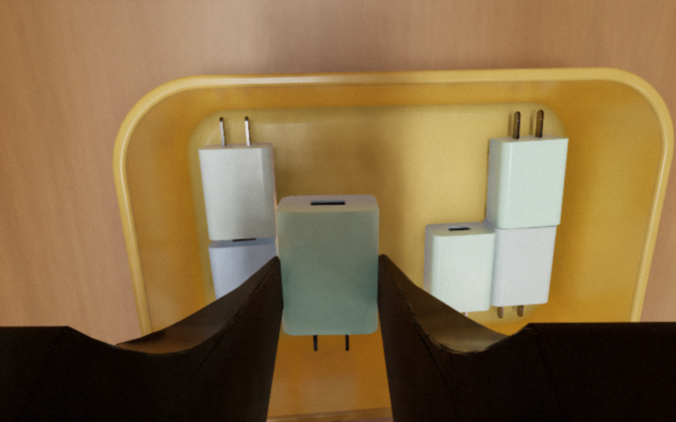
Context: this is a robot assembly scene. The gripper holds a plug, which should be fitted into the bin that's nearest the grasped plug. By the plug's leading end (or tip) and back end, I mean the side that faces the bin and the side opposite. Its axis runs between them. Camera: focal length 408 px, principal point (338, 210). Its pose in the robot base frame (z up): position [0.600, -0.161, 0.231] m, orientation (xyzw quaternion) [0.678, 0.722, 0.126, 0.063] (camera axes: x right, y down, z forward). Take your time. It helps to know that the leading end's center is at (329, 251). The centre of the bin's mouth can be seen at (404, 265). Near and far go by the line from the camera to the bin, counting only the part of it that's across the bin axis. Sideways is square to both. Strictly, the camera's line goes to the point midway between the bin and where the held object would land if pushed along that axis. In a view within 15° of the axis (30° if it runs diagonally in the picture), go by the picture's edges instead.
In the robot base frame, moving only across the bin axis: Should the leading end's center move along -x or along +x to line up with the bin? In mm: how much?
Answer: +x, 9 mm

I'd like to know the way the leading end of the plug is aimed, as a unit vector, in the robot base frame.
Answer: [-0.02, 0.08, -1.00]

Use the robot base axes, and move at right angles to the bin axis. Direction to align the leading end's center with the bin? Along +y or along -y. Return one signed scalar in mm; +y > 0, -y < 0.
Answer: 35

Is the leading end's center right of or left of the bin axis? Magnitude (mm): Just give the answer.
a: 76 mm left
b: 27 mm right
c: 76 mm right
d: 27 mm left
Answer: d

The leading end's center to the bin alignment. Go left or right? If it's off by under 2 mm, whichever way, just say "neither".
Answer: Right

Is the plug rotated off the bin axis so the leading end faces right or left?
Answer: Right

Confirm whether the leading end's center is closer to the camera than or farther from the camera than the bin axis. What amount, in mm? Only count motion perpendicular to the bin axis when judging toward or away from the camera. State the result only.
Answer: Closer, 23 mm

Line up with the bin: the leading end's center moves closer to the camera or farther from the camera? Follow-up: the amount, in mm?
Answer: Farther, 23 mm

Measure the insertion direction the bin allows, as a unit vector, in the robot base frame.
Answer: [0.00, 0.00, -1.00]
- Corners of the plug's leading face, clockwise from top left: (285, 195), (371, 194), (370, 303), (291, 304)
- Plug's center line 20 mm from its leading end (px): (328, 272)
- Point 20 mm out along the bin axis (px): (416, 285)
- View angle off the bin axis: 27°
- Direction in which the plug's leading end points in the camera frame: [0.00, -0.28, 0.96]
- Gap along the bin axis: 11 mm
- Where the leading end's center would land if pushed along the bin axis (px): (328, 242)
